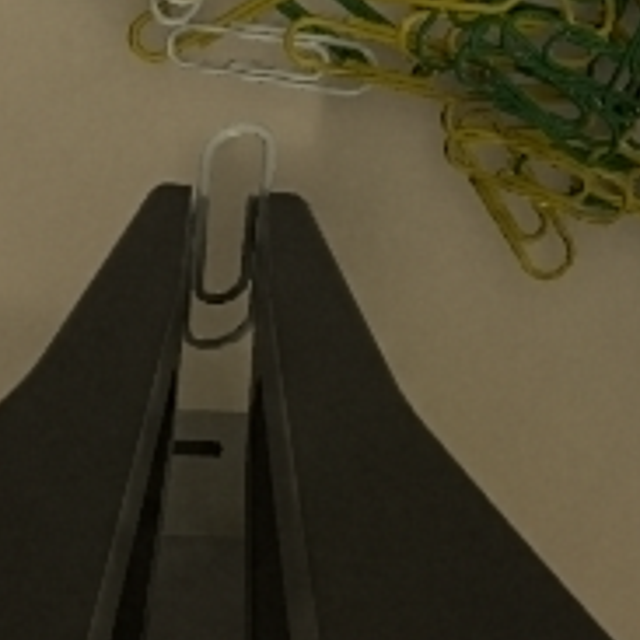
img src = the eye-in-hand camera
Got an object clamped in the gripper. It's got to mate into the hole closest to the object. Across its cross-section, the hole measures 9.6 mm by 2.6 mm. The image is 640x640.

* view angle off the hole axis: 43.9°
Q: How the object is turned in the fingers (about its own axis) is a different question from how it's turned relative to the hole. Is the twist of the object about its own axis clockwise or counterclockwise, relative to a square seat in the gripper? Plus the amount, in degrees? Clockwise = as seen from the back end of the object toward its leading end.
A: 21.1° counterclockwise
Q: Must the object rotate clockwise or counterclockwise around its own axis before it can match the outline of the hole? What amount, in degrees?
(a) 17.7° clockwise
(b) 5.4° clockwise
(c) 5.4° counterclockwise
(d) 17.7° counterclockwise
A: a
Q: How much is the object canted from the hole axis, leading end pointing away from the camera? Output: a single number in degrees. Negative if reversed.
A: 9.8
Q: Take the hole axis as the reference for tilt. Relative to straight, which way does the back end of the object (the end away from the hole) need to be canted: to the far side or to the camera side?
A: Far side
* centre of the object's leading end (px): (216, 347)
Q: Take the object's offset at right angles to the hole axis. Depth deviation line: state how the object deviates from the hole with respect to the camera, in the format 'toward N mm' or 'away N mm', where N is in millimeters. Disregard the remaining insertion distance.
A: toward 8 mm
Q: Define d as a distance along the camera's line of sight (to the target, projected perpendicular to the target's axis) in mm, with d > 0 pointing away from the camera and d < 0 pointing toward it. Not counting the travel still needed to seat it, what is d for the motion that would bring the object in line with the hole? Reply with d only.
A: 8
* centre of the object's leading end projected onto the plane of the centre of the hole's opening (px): (205, 502)
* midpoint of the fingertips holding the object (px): (225, 237)
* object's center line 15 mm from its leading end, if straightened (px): (226, 224)
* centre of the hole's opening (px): (180, 447)
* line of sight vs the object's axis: 38.8°
